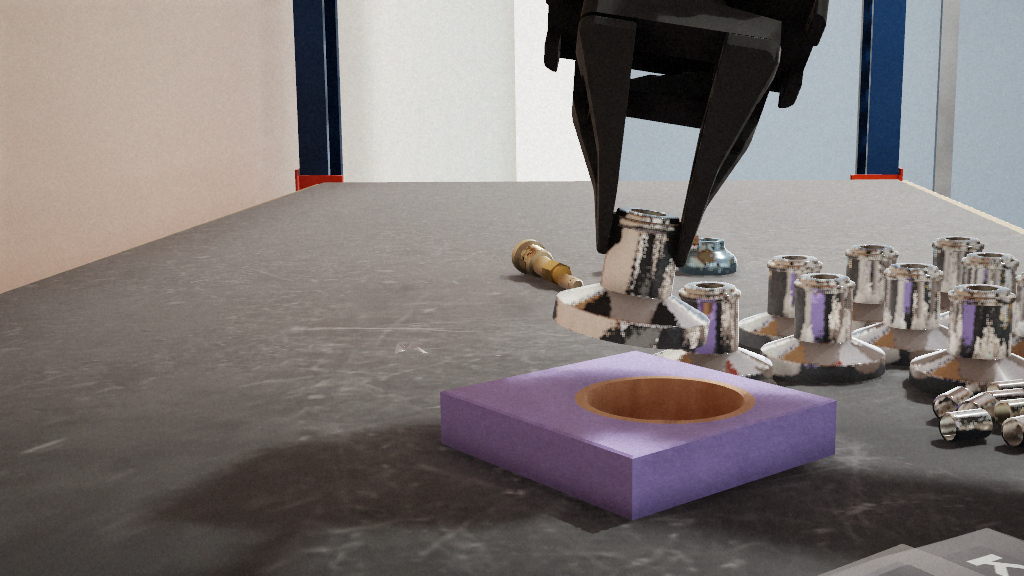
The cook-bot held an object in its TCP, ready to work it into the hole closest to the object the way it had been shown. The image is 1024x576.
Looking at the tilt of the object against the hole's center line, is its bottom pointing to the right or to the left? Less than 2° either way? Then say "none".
left
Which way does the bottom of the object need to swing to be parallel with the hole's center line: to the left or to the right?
right
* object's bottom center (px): (629, 328)
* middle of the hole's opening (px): (664, 398)
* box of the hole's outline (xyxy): [585, 378, 744, 420]
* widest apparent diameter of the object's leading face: 156 px
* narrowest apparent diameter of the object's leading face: 32 px
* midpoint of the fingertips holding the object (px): (641, 254)
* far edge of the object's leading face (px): (630, 313)
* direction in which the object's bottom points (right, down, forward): [-0.15, 0.97, 0.19]
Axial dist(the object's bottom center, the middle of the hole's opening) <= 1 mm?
no
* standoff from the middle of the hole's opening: 24.9 mm
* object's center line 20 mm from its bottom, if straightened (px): (629, 274)
